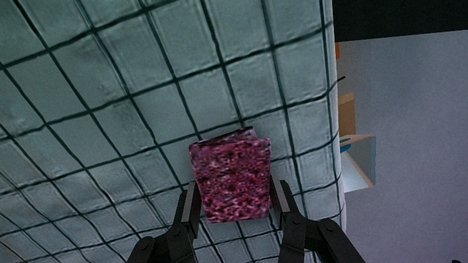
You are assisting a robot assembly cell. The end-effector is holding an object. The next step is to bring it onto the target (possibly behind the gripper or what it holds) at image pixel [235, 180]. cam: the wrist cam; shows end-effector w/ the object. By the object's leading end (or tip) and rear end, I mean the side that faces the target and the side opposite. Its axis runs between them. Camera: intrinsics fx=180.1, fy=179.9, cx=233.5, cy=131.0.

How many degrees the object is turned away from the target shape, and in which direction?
12.4° clockwise

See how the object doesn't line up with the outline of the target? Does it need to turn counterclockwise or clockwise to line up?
counterclockwise

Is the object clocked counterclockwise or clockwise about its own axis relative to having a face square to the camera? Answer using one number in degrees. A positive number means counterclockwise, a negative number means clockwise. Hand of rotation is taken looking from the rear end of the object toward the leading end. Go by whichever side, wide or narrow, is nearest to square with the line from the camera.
+2.2

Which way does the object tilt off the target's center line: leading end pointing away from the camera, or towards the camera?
Towards

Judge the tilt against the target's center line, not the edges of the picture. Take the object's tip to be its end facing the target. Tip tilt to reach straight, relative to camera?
7.5° away from the camera.

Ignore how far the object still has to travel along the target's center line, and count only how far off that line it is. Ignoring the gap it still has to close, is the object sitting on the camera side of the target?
Yes

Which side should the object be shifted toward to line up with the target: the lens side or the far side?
the far side

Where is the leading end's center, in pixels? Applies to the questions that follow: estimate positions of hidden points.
[234, 184]

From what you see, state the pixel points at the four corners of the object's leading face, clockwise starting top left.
[187, 143], [270, 135], [268, 213], [207, 219]

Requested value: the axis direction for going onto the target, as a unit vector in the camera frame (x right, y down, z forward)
[-0.02, -0.40, 0.92]

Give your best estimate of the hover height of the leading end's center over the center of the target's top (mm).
12 mm

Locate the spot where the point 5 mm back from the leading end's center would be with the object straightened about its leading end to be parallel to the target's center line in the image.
[234, 188]

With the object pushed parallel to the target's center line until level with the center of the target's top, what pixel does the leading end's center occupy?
[234, 175]
